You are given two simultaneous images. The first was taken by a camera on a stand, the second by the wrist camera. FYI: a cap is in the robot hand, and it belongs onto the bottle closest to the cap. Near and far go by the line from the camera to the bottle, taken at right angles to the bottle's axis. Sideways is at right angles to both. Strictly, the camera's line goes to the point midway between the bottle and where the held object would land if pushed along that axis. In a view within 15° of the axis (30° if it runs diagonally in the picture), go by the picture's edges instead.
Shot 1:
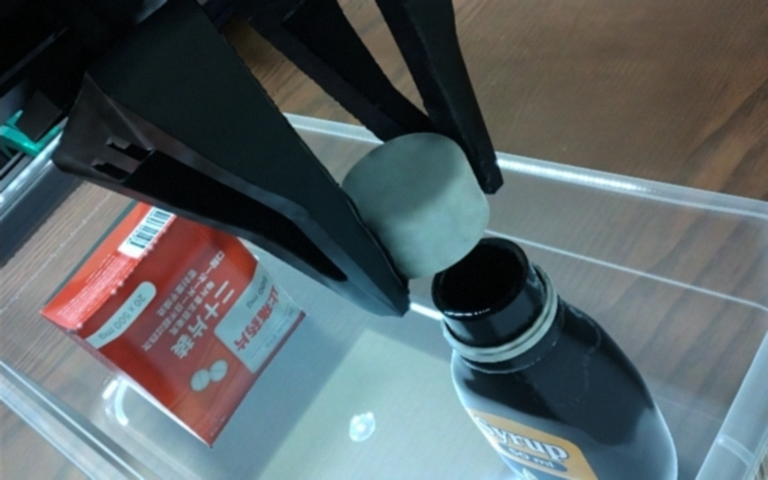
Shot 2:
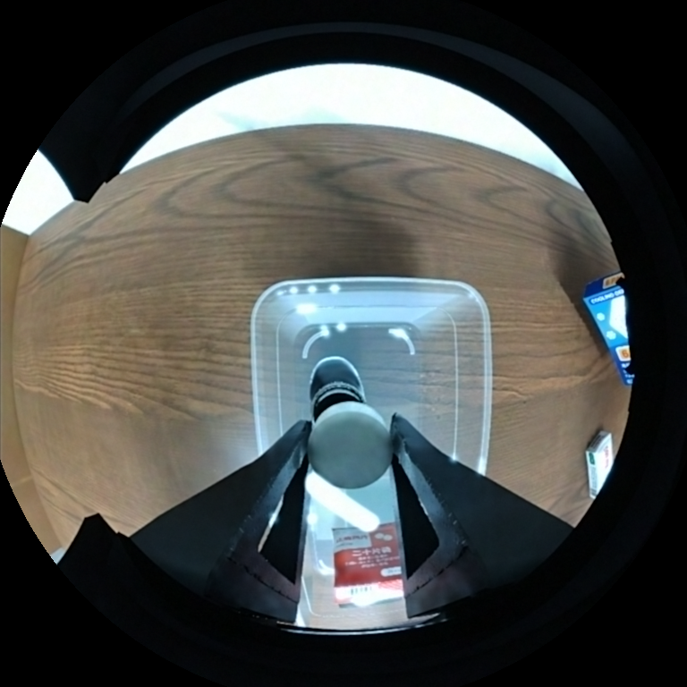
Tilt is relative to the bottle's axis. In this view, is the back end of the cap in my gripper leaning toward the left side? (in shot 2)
Yes
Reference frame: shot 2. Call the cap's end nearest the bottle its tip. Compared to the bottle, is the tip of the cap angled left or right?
Right.
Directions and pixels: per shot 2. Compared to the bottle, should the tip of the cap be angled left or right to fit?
Left.
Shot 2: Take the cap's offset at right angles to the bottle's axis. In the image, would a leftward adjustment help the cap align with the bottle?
Yes
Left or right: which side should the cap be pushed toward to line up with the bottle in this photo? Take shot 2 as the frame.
left
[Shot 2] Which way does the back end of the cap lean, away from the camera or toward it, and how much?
Toward the camera, 2 degrees.
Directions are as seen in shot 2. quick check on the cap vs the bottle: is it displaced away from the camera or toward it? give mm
away from the camera, 4 mm
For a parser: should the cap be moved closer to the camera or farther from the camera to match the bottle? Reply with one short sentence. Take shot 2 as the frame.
It should be moved closer to the camera.
